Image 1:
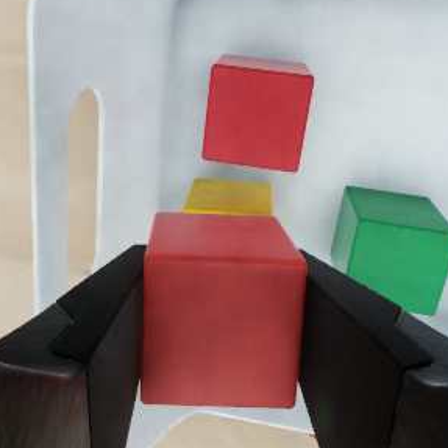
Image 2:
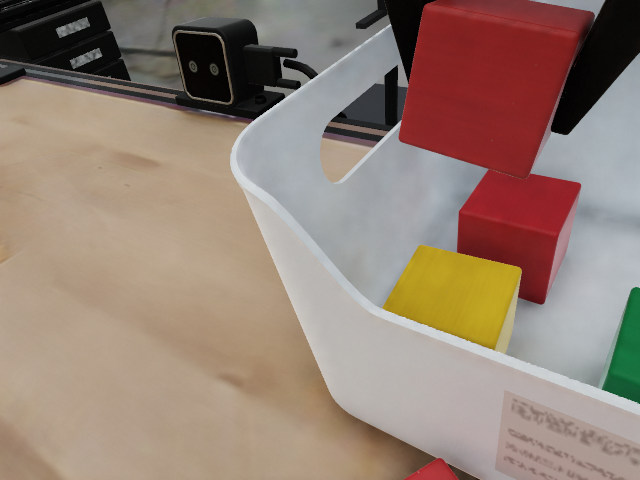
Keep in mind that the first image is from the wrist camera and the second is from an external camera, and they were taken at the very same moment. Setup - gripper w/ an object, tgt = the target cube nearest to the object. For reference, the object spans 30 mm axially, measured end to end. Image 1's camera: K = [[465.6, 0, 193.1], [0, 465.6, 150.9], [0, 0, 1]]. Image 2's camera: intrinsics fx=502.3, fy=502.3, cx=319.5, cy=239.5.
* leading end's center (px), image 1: (213, 271)
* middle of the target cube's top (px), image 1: (224, 252)
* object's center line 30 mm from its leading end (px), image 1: (222, 336)
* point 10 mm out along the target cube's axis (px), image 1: (221, 269)
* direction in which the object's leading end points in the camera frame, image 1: [-0.01, -0.15, 0.99]
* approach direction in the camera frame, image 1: [0.15, -0.30, 0.94]
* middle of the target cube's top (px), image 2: (452, 288)
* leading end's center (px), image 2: (476, 140)
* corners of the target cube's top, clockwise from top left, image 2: (418, 241), (523, 265), (495, 347), (377, 311)
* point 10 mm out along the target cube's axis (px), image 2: (453, 260)
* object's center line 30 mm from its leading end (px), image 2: (514, 7)
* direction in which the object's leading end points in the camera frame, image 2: [-0.09, 0.81, 0.58]
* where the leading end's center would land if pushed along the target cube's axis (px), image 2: (468, 252)
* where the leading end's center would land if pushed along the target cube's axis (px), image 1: (225, 210)
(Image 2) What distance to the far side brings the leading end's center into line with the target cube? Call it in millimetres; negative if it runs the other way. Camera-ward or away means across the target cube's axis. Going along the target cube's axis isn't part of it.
-15.2
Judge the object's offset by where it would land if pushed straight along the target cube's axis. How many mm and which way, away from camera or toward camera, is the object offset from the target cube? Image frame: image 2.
15.2 mm away from the camera.
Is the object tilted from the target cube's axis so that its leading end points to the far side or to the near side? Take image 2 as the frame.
near side
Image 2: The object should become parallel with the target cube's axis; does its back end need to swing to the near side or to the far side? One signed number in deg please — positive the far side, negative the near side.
-6.9
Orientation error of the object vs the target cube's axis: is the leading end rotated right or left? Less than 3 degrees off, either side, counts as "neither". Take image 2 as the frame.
left
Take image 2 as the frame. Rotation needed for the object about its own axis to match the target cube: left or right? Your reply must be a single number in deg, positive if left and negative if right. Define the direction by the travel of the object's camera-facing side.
-1.0
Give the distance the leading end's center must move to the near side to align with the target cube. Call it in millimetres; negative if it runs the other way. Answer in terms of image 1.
-15.5
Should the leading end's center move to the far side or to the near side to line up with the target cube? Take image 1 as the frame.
far side
